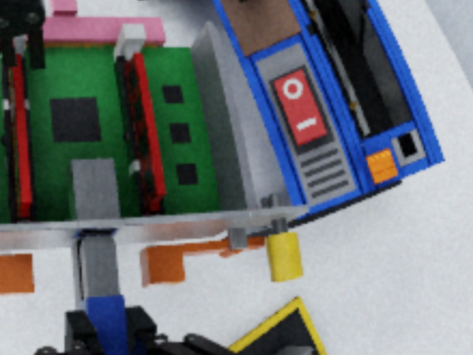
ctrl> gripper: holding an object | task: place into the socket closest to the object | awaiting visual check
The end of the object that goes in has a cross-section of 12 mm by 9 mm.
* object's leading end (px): (96, 237)
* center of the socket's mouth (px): (96, 232)
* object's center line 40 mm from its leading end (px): (105, 343)
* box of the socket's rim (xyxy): [77, 229, 116, 236]
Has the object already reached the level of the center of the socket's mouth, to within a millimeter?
no
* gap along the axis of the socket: 3 mm
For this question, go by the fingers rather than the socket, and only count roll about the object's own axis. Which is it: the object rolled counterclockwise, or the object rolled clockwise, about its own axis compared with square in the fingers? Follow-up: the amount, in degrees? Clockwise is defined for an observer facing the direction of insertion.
Unclear from this view: somewhere between 5° clockwise and 27° counterclockwise. A closer look or another angle would help.
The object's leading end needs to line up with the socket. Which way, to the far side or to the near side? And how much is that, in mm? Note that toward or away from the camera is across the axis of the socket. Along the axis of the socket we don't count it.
Can't tell exactly from this view: probably between 2 mm to the near side and 16 mm to the far side. I'd look again from closer, or from another side.
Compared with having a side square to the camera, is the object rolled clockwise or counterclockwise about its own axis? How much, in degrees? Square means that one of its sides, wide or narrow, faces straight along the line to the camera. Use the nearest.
Unclear from this view: somewhere between 25° clockwise and 7° counterclockwise. I'd look again from closer, or from another side.
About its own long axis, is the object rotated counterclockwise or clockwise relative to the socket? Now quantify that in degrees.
Unclear from this view: probably between 16° clockwise and 16° counterclockwise. A closer look or another angle would help.
